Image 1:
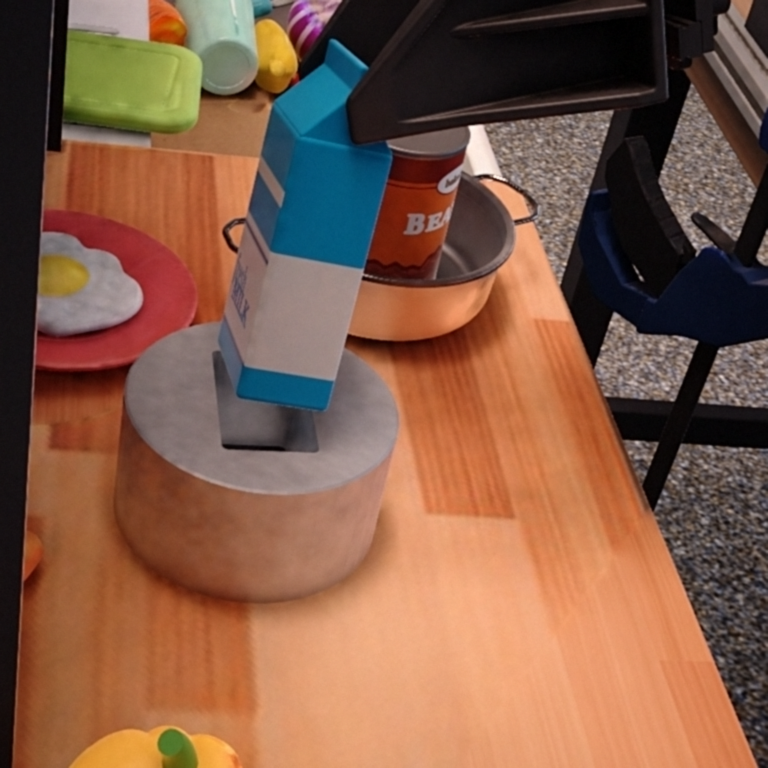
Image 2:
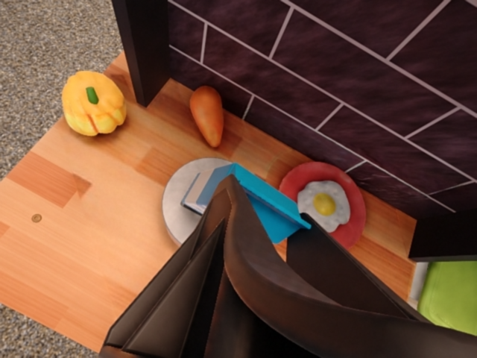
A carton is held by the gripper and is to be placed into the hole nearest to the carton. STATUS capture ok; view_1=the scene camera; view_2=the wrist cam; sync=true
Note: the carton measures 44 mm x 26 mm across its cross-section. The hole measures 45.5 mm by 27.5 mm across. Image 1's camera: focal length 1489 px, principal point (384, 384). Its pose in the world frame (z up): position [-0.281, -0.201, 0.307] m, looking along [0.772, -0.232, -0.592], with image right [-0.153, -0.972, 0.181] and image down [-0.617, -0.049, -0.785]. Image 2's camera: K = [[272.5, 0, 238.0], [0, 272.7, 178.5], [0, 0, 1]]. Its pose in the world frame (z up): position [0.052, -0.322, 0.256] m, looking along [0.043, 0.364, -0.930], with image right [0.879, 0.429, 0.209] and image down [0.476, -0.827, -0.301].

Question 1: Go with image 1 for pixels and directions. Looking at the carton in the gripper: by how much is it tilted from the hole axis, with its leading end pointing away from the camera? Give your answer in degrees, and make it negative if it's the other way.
-17
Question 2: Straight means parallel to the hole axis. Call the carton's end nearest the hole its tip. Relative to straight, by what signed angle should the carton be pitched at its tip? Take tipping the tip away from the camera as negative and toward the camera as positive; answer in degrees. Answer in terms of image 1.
-17°
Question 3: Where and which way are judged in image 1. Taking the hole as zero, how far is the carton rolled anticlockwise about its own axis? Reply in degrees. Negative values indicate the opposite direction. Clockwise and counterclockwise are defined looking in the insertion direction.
1
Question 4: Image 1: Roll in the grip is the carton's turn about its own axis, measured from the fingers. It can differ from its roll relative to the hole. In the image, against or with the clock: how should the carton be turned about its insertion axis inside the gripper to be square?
against the clock
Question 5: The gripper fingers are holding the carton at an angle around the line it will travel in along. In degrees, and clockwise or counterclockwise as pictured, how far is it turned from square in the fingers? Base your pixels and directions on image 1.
5 degrees, clockwise
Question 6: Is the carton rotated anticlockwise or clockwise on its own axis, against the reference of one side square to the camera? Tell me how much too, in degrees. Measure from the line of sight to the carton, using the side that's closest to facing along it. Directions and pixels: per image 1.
Anticlockwise, 14°
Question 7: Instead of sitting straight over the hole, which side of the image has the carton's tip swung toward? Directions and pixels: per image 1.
Left
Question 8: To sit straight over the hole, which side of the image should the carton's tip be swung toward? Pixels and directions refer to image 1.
Right
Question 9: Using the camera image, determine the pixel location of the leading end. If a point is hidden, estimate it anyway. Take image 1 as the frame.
(269, 377)
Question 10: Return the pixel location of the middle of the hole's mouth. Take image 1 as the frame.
(263, 399)
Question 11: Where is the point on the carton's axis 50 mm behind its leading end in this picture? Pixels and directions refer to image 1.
(310, 210)
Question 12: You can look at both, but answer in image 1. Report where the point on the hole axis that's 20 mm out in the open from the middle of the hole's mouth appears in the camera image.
(273, 344)
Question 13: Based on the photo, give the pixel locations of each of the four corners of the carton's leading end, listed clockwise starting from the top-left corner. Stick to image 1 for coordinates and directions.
(215, 343), (299, 357), (327, 414), (235, 400)
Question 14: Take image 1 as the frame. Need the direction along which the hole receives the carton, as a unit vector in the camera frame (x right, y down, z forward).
[-0.18, 0.79, 0.59]
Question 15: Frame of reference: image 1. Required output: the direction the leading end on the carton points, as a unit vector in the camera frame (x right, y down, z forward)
[-0.25, 0.91, 0.32]
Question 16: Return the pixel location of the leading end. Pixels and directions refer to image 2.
(213, 201)
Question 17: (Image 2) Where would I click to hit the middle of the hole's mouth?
(213, 203)
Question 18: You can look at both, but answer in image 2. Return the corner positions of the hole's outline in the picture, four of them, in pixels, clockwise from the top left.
(196, 175), (245, 201), (230, 231), (179, 204)
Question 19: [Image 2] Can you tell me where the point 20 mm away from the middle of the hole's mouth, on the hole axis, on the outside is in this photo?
(216, 197)
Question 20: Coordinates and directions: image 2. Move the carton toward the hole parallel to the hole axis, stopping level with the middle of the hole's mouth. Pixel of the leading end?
(212, 203)
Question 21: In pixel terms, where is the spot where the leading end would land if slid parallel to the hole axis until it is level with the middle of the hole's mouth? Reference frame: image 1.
(265, 400)
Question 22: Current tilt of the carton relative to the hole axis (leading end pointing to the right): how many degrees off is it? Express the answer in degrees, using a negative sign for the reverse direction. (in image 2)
-11
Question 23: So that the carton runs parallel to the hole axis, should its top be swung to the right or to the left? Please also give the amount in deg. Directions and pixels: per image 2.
Left, 11°
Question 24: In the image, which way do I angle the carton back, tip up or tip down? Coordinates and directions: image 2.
Tip down
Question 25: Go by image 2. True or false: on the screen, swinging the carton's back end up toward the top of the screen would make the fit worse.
False
